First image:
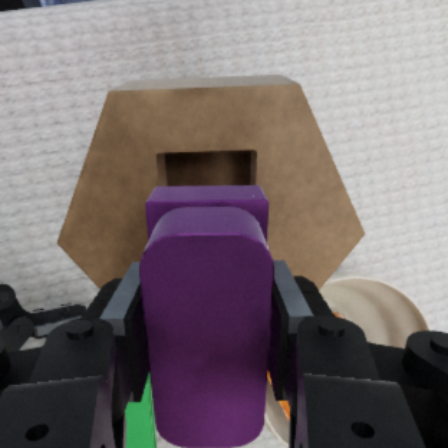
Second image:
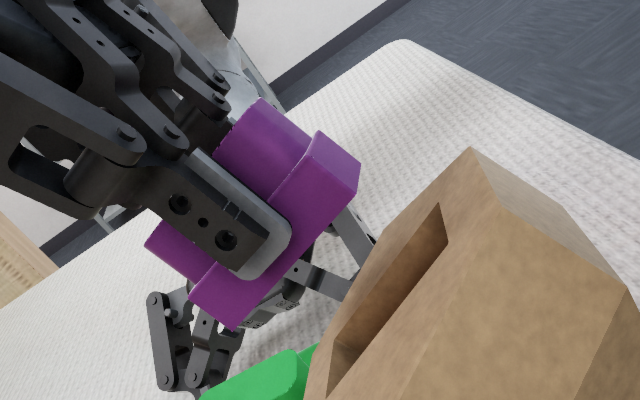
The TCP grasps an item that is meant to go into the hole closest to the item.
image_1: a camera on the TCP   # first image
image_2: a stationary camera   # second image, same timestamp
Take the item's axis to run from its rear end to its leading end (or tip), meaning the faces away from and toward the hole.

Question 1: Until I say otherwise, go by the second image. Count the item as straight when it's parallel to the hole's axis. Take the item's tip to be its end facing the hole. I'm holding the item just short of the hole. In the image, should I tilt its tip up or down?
Up
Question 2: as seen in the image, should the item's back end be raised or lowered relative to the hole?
it should be lowered.
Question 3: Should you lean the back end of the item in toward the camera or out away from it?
away
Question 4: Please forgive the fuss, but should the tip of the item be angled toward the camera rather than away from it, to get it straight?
Yes
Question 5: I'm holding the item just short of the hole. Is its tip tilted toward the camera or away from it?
Away from the camera.
